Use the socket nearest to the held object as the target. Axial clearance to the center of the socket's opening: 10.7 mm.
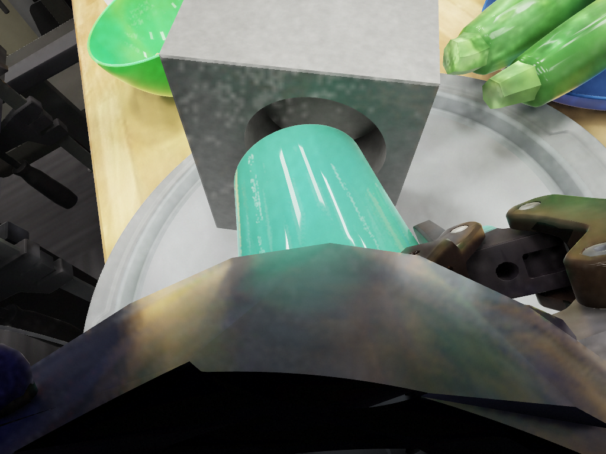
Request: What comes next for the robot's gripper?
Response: Tilt the held object's tail end 20 deg to the left and 8 deg away from the viewer, pivoting on its leading end. Move the held object 6.0 mm to the right and 1.4 mm toward the viewer. Then push it straight in.
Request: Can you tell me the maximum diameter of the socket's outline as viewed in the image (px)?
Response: 143 px
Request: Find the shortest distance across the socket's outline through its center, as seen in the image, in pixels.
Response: 93 px
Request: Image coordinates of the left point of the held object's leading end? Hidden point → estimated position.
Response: [236, 174]
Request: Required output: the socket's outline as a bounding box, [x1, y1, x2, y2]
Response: [244, 97, 386, 192]
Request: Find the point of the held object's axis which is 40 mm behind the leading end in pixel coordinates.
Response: [319, 241]
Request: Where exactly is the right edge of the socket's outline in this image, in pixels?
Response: [383, 163]
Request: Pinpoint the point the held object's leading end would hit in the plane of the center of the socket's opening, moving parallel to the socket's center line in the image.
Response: [301, 150]
